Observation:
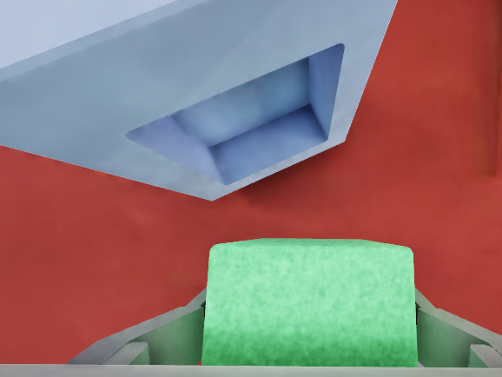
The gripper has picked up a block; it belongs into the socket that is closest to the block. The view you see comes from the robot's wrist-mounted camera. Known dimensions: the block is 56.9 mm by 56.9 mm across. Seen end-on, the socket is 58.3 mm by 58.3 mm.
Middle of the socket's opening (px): (264, 138)
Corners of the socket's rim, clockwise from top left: (120, 135), (346, 40), (327, 140), (226, 186)
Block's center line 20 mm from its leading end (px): (311, 291)
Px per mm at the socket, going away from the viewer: 1.3
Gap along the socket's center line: 43 mm

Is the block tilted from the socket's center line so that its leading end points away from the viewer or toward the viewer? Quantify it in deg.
Away, 1°

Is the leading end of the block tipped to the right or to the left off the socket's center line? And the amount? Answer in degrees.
Right, 26°

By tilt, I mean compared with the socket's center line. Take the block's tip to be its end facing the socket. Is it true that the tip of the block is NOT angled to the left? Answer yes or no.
yes

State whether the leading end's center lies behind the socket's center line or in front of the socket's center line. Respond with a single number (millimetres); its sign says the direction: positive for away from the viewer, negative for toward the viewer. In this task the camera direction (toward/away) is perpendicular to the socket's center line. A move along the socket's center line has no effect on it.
10

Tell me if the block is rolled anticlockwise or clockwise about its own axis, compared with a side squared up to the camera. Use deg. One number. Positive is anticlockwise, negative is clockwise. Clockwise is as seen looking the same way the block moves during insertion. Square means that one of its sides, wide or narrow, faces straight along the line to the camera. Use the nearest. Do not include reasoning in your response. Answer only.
0
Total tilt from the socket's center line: 26°
